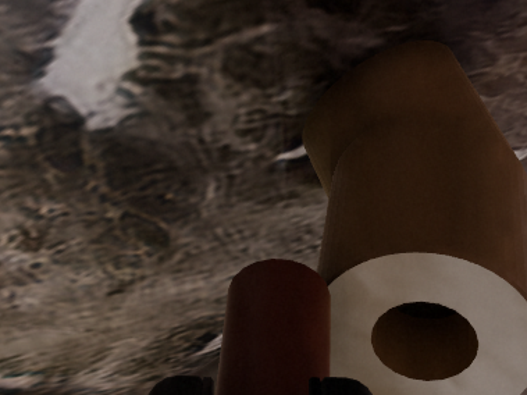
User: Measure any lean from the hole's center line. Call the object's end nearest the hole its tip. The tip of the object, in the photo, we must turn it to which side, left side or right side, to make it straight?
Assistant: right

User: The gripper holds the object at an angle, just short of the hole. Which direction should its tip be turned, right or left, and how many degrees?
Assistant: Right, 6 degrees

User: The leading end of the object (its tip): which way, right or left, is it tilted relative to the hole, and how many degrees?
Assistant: Left, 6°

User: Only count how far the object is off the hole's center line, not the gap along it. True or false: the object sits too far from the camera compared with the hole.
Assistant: False

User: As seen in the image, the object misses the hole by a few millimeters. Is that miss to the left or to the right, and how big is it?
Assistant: To the left, 17.7 mm
